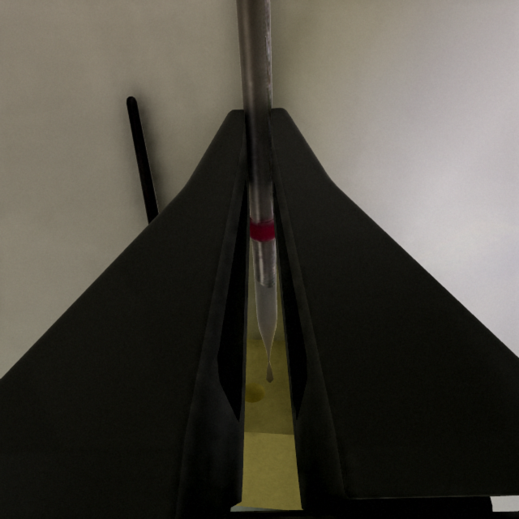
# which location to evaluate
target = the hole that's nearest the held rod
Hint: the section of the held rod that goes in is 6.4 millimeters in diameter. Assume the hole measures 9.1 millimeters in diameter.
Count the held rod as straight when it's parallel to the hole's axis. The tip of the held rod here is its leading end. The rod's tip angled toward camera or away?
away

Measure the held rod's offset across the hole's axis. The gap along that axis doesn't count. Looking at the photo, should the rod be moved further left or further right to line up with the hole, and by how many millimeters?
Further left, 6.5 mm

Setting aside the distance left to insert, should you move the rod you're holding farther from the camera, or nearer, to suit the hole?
Nearer

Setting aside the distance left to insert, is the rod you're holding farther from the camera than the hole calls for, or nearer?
Farther

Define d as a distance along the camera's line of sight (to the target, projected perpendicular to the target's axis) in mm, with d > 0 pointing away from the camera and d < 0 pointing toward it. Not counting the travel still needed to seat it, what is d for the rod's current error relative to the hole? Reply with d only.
2.6
